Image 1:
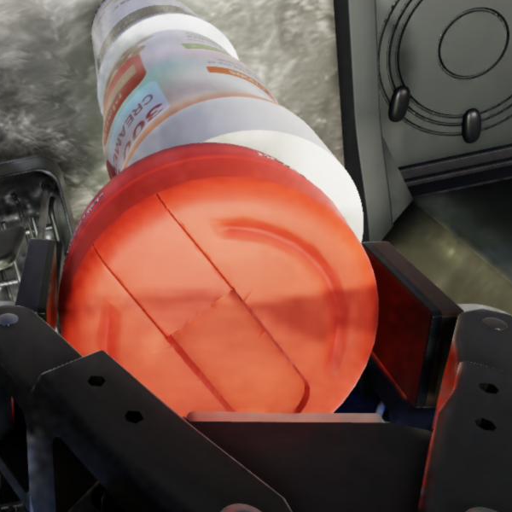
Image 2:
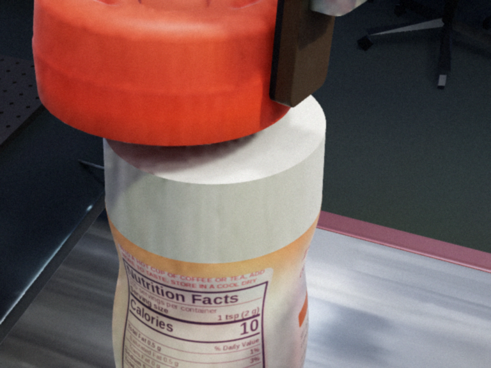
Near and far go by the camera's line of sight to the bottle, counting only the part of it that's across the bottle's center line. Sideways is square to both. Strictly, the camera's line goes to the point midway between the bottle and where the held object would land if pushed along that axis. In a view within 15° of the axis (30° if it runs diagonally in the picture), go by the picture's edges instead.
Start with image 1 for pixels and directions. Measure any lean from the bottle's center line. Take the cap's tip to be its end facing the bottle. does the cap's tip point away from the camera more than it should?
yes

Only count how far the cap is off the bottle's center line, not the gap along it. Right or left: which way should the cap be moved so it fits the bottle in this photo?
right
